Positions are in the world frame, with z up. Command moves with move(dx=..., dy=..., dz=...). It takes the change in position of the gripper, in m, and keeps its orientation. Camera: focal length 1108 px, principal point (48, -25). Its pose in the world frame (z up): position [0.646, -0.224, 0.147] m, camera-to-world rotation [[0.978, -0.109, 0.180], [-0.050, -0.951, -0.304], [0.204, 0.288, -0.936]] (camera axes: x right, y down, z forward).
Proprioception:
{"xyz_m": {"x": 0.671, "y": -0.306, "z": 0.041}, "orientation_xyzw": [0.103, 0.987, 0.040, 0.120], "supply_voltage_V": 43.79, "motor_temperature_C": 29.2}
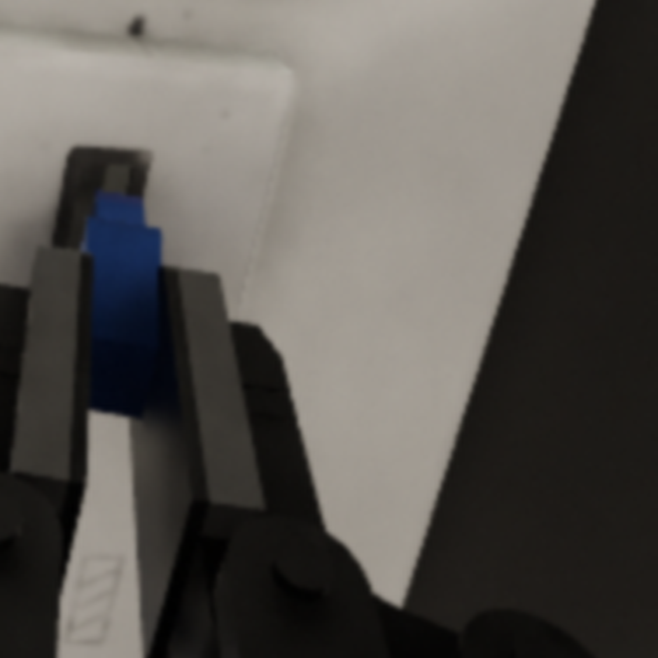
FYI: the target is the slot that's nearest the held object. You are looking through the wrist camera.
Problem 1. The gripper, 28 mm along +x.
move(dx=0.028, dy=0.000, dz=0.000)
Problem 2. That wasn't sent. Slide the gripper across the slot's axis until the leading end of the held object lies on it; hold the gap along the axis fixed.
move(dx=-0.001, dy=0.002, dz=0.000)
